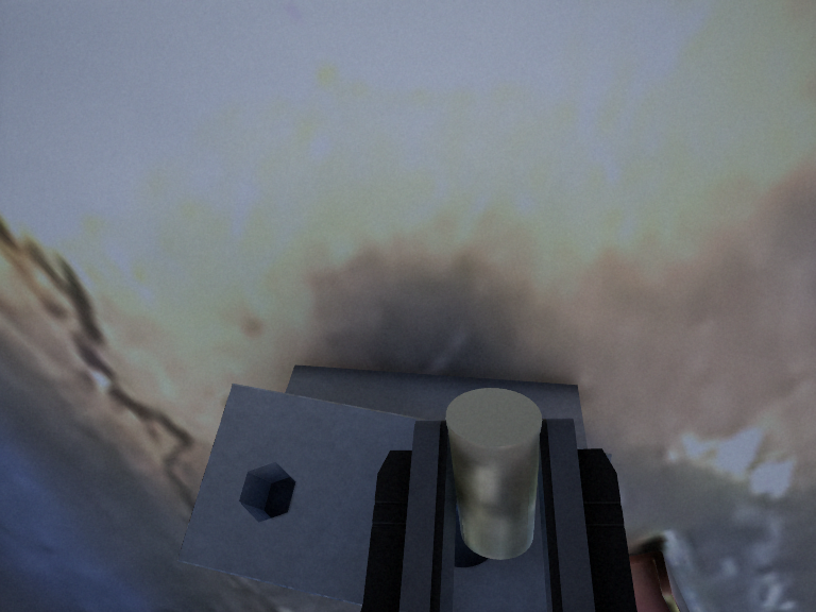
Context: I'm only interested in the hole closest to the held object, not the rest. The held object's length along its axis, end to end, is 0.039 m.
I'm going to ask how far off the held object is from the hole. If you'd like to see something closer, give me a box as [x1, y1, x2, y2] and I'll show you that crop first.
[340, 312, 640, 612]
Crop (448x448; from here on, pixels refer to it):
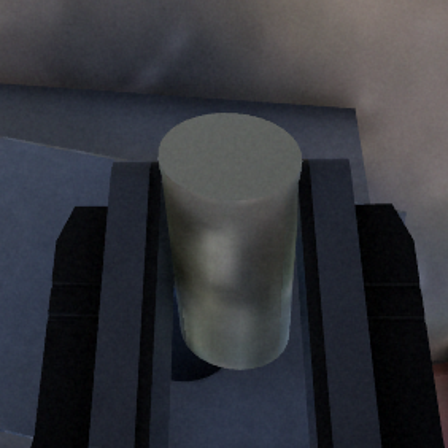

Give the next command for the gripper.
Tilt the held object's rear end 28° toward the bottom of the picture, pivoting on its leading end. Move the held object 9.9 mm to the left and 2.8 mm toward the top of the picture. Then push it straight in.

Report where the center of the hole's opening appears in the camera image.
(180, 330)

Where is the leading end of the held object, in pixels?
(234, 330)

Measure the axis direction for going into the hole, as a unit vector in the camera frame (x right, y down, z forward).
[0.12, 0.38, 0.92]

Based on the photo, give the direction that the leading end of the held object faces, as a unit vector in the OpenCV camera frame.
[0.09, 0.77, 0.63]

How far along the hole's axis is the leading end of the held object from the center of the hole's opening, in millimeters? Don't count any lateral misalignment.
Can't tell exactly when looking along the axis: probably 30 to 52 mm. A look from the side would help.

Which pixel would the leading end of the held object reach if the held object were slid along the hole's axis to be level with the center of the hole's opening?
(235, 346)

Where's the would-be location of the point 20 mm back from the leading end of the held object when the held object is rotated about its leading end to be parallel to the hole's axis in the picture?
(233, 317)
